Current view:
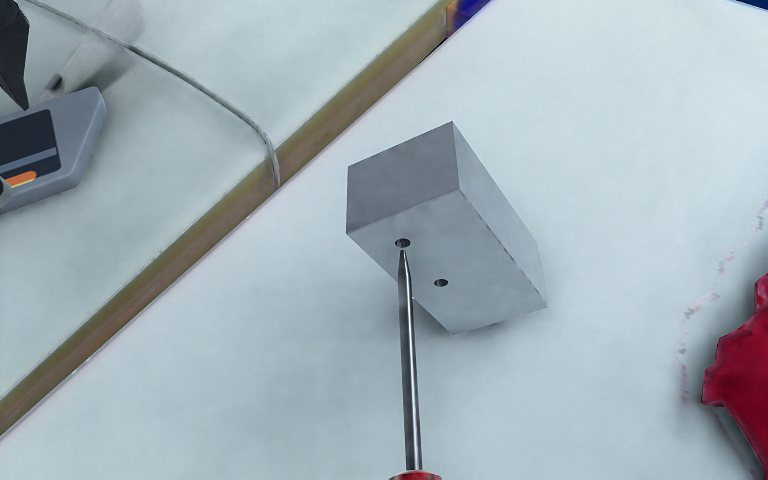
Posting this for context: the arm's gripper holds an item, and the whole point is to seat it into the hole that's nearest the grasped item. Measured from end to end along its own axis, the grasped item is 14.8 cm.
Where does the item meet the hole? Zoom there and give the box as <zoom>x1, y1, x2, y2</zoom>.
<zoom>350, 220, 470, 340</zoom>
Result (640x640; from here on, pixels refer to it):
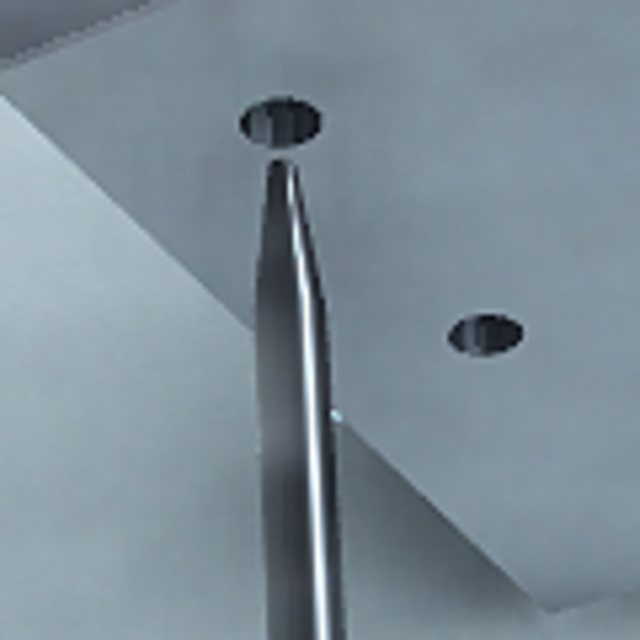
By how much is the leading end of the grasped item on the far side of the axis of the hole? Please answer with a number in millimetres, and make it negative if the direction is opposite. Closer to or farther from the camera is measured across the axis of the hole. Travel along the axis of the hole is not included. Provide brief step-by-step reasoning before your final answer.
Leading end at (281, 166), hole at (281, 123)
Gap along the axis ≈ 3.1 mm
Pushed straight in, it lands at (280, 128)
Its miss has a component of 5.5 px to the far side
Scale that way ≈ 9.33 px/mm
Offset = 5.5 / 9.33 = 0.6 mm
Answer: 0.6
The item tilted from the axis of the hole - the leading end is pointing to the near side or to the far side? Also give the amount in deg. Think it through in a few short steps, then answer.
If it were straight, the item would be seen about 53° from end-on
It's seen about 57° from end-on
Its tail end leans 57 - 53 = 4° to the far side, so its leading end points to the near side
Answer: near side, 4°
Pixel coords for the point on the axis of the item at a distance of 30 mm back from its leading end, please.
(303, 587)
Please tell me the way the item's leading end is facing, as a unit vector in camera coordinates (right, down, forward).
[-0.03, -0.83, 0.56]
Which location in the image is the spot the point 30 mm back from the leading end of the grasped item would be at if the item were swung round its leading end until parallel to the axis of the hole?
(297, 573)
